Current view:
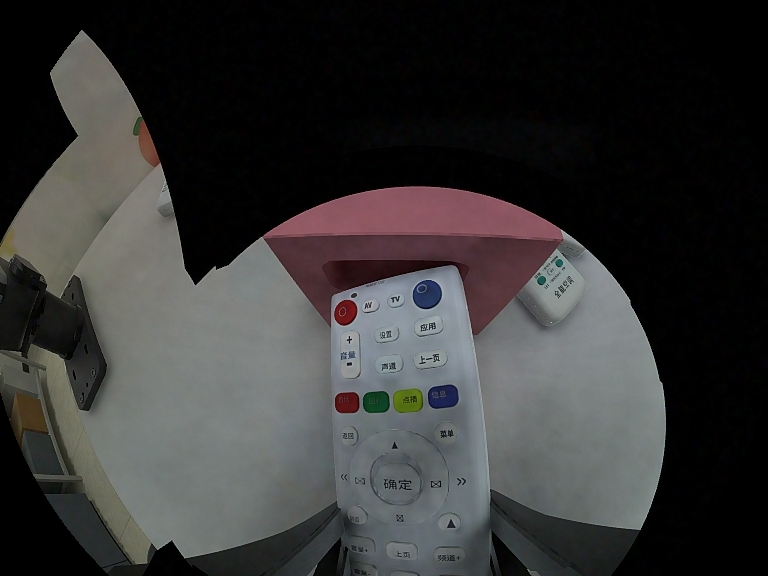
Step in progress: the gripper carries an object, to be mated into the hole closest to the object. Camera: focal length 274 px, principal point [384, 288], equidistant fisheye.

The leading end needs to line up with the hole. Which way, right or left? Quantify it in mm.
Right, 0.1 mm
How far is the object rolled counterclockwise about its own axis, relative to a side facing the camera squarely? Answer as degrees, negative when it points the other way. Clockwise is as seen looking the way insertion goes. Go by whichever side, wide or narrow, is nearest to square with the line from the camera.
+19.3
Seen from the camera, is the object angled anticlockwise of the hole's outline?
Yes
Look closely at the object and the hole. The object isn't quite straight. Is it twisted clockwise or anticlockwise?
anticlockwise
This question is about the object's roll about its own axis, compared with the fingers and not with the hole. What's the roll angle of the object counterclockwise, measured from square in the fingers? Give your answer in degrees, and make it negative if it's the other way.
+18.3
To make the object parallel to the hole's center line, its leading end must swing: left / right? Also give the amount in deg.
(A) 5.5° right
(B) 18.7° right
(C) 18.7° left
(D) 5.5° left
A
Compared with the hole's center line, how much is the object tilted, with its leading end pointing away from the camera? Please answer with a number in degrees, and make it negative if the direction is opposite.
+1.1
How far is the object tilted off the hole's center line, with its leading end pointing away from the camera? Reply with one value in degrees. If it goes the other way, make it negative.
+1.1
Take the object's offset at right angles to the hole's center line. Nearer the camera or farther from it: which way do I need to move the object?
Nearer the camera.
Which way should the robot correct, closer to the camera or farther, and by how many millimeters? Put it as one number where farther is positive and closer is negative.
-3.0 mm
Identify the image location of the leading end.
[395, 284]
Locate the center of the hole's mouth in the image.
[395, 277]
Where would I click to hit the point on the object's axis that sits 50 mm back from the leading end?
[406, 421]
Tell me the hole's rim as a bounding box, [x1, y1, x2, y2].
[322, 260, 468, 291]
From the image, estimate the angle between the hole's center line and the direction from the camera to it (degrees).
63.0°
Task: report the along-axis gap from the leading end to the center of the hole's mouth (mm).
1.6 mm
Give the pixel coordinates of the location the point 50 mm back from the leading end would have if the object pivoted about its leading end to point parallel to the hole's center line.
[391, 421]
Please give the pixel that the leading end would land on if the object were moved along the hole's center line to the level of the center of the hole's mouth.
[395, 280]
